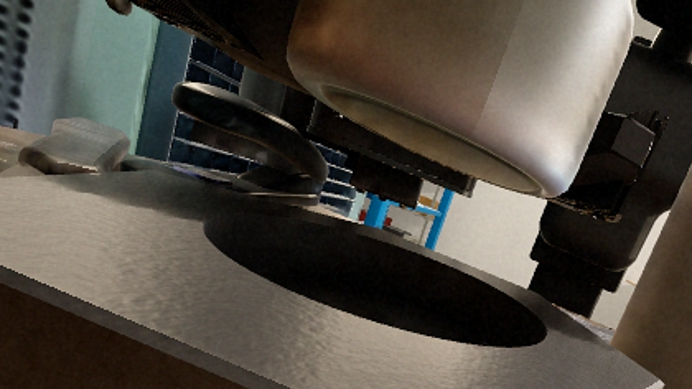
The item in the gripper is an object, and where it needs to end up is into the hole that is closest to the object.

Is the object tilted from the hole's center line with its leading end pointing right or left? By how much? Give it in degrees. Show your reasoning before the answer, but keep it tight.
Leading end at (436, 150)
30 mm back along its center line: (484, 13)
If it were straight, that would be at (484, 11)
The difference has a component of 1.0 px right
At about 5.03 px/mm, that's 1.0 / 5.03 = 0.2 mm
Its upper end leans asin(0.2 / 30) = 0° that way
Answer: 0°

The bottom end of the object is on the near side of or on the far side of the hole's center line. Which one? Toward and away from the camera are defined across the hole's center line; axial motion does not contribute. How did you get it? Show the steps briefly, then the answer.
Leading end at (436, 150), hole at (402, 272)
Gap along the axis ≈ 26.3 mm
Pushed straight in, it lands at (399, 258)
Its miss has a component of 13.0 px to the far side
Scale that way ≈ 0.89 px/mm
Offset = 13.0 / 0.89 = 14.6 mm
Answer: far side

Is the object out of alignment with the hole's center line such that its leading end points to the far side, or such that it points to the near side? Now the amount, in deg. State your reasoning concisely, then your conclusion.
Leading end at (436, 150)
30 mm back along its center line: (484, 13)
If it were straight, that would be at (484, 11)
The difference has a component of 1.5 px to the far side
At about 2.23 px/mm, that's 1.5 / 2.23 = 0.7 mm
Its upper end leans asin(0.7 / 30) = 1° that way, so its leading end points to the near side
Answer: 1° to the near side

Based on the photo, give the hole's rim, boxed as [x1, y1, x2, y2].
[203, 213, 546, 347]

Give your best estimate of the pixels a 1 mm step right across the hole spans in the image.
5.2
